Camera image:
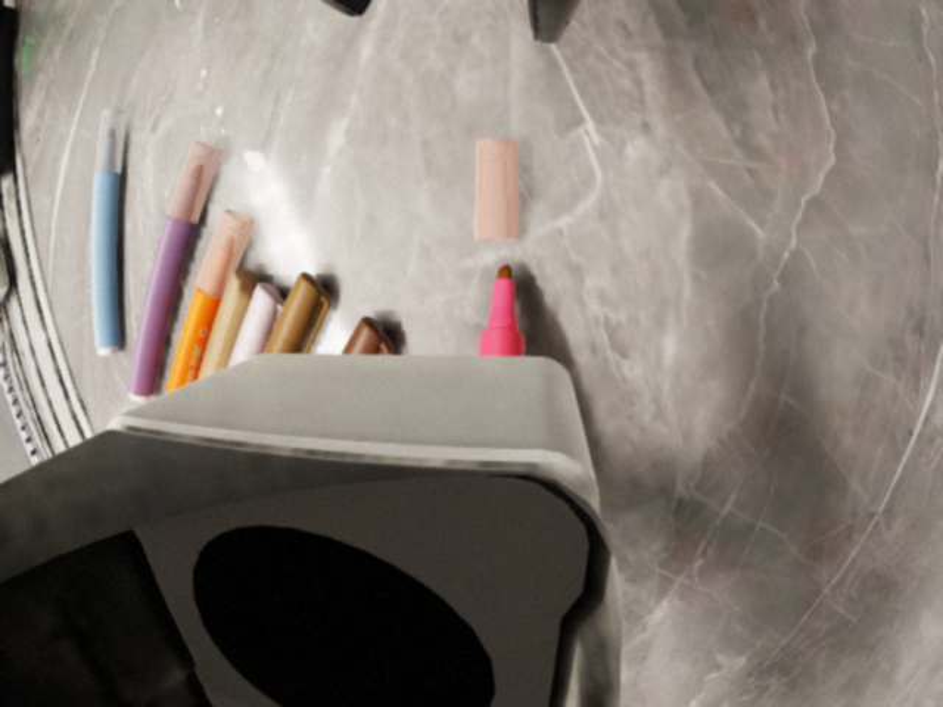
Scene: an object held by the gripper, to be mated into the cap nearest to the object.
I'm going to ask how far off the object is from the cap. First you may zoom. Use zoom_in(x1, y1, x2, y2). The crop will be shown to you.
zoom_in(430, 210, 580, 360)
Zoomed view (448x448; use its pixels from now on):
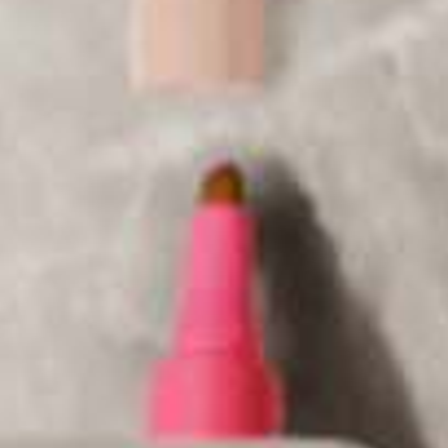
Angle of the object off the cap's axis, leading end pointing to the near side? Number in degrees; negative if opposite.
-28
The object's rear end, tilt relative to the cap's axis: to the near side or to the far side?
near side
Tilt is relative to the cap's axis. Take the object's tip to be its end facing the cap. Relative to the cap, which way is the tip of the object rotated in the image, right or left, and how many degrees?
Right, 2 degrees
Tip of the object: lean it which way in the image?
Left
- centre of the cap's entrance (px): (195, 87)
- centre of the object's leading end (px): (225, 161)
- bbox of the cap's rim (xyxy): [150, 85, 239, 89]
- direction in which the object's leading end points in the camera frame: [0.06, -0.96, 0.28]
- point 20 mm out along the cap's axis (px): (194, 257)
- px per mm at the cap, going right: 8.5
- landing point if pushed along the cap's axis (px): (226, 88)
